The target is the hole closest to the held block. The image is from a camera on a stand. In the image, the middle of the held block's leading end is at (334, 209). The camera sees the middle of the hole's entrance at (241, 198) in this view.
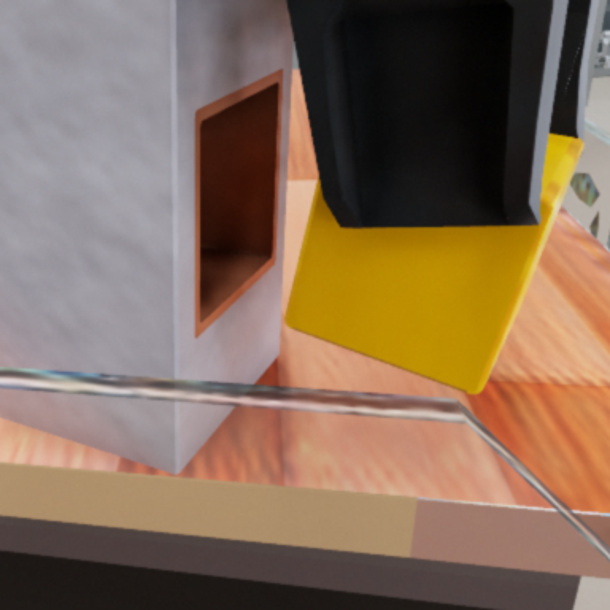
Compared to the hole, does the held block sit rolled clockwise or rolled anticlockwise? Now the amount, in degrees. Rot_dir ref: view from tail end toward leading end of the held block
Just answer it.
anticlockwise, 2°
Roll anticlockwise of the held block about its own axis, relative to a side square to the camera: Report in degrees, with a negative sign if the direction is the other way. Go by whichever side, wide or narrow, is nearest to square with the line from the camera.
23
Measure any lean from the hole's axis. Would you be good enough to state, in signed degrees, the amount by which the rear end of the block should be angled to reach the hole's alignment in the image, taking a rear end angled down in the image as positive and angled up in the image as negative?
-9°
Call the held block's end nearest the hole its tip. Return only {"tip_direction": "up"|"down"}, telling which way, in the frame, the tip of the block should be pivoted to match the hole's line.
{"tip_direction": "down"}
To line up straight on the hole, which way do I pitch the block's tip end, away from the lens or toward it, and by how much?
Away from the lens, 2°
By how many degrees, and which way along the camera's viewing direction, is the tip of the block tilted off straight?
2° toward the camera
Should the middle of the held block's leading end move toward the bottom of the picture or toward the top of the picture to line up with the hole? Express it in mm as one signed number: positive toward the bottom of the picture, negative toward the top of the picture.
-0.2
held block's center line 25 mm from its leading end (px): (510, 257)
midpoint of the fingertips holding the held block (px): (458, 188)
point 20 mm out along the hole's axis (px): (365, 211)
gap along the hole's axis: 15.3 mm
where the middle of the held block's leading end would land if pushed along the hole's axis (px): (240, 199)
